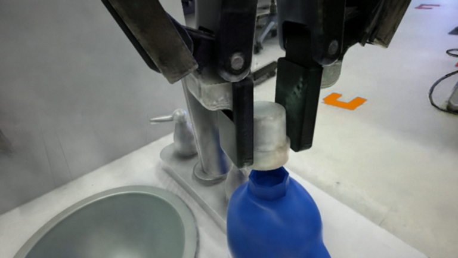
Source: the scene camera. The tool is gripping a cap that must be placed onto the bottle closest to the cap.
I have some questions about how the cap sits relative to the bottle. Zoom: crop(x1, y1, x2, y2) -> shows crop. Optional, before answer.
crop(220, 50, 380, 210)
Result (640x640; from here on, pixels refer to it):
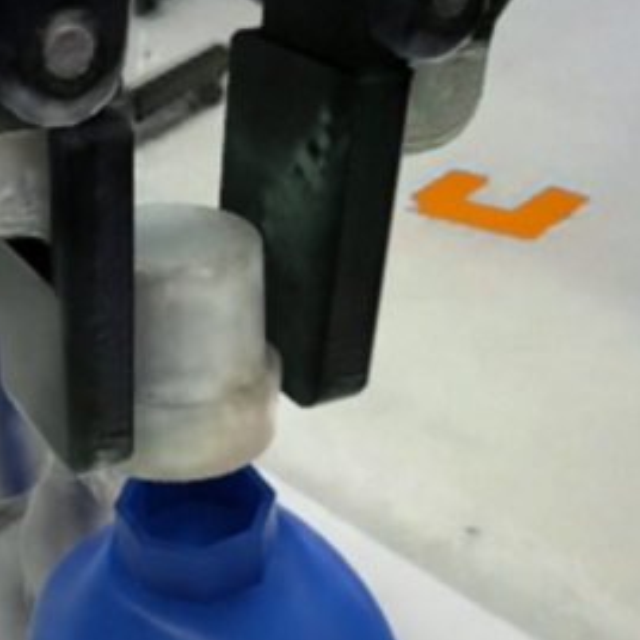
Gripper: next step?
Tilt the cap's upper end 6 deg left and 6 deg towards the camera, pivoting on its bottom. Move the cap 2 mm right and 2 mm away from the camera. Then push it straight on.
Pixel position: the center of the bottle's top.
(193, 498)
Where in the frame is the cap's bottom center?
(167, 421)
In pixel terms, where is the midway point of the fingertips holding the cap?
(179, 394)
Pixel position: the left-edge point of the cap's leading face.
(59, 419)
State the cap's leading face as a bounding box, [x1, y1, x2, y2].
[59, 368, 276, 485]
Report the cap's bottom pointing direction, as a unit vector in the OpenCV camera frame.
[0.02, 0.89, 0.46]
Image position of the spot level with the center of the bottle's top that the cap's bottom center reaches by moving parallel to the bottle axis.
(174, 511)
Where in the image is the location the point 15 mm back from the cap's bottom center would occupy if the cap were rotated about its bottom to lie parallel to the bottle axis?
(157, 313)
